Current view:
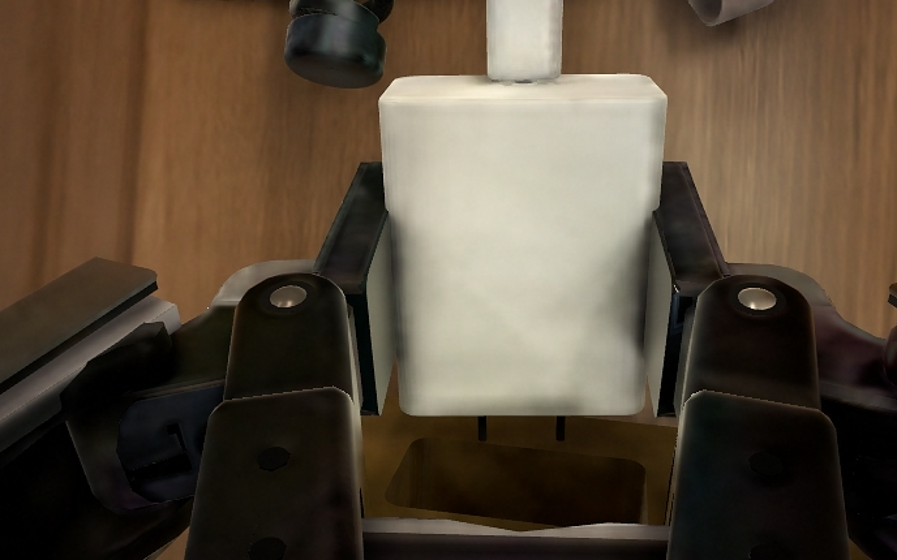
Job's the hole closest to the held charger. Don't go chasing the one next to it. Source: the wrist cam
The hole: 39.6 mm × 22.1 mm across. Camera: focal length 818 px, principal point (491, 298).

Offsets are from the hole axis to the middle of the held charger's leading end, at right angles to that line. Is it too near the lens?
No
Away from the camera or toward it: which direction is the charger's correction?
Toward the camera.
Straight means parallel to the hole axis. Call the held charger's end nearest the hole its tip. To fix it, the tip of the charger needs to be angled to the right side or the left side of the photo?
It needs to be angled to the left side.
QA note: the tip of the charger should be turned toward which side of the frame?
Left
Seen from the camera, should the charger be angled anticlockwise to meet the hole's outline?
No
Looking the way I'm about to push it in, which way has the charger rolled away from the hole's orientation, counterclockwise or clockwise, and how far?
Counterclockwise, 8°.
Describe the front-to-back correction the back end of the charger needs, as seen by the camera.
Leaning away from the camera
